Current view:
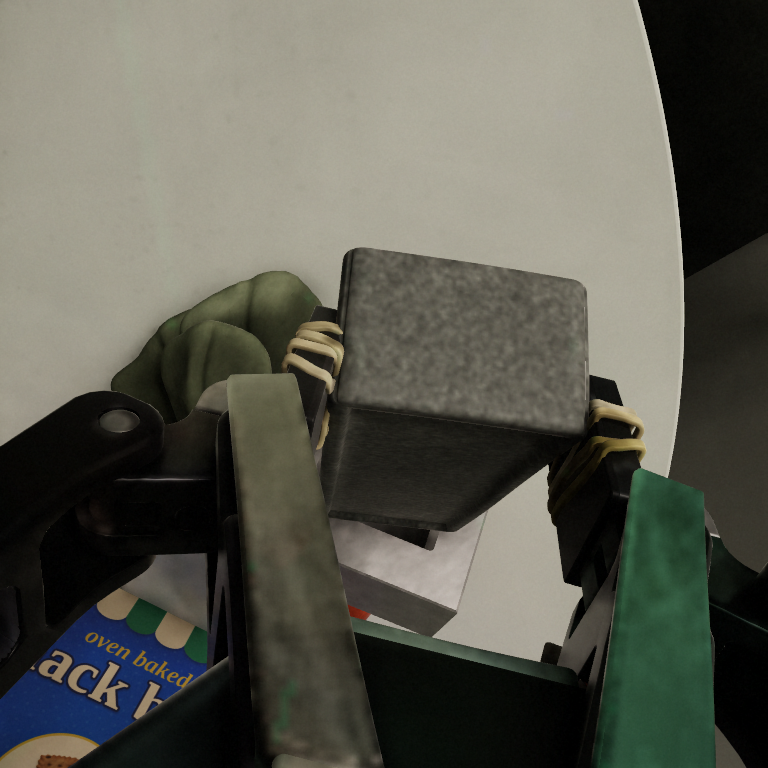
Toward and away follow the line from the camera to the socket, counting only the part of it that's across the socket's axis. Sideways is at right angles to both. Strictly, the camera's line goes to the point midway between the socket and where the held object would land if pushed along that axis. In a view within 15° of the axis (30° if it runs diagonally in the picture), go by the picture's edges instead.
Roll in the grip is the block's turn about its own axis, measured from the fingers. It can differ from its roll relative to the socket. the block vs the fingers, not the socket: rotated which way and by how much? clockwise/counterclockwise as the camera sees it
counterclockwise, 7°
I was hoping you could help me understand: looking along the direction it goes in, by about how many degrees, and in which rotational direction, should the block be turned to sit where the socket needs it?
15° clockwise
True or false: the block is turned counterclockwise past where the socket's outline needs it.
True
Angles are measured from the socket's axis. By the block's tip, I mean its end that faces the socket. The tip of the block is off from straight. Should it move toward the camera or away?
toward
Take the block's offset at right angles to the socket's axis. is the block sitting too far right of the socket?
yes
